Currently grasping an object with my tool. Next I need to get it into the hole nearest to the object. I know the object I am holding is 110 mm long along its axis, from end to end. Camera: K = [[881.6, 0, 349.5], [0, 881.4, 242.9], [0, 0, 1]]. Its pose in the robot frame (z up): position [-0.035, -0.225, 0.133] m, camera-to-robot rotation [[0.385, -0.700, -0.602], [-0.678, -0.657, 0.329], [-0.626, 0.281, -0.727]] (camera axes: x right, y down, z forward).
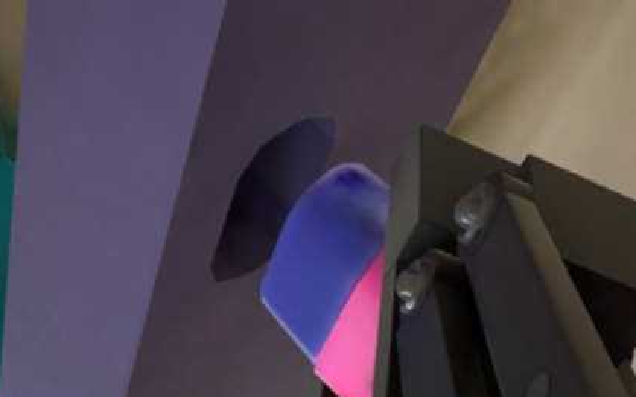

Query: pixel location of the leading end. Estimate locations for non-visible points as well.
x=309, y=234

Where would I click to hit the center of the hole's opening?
x=272, y=203

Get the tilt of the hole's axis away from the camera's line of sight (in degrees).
65°

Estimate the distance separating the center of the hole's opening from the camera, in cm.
11.7 cm

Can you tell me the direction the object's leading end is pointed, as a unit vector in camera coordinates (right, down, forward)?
[-0.68, -0.66, 0.32]

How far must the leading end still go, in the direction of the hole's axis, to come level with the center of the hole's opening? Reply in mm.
9.9 mm

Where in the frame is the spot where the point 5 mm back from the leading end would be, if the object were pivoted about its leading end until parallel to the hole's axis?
x=337, y=262

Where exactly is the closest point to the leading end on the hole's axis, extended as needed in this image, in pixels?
x=322, y=252

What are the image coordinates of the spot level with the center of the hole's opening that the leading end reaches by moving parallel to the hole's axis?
x=256, y=182

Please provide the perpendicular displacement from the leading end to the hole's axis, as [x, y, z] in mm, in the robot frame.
[-5.5, 0.0, -5.6]

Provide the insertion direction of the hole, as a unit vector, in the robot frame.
[0.00, 1.00, 0.00]

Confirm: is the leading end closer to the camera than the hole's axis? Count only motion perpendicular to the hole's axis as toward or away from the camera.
yes

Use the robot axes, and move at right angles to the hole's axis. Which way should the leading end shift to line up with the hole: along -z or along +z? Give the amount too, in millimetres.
-z, 5.6 mm

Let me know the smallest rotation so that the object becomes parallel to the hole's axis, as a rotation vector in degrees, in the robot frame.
[0, 0, 0]
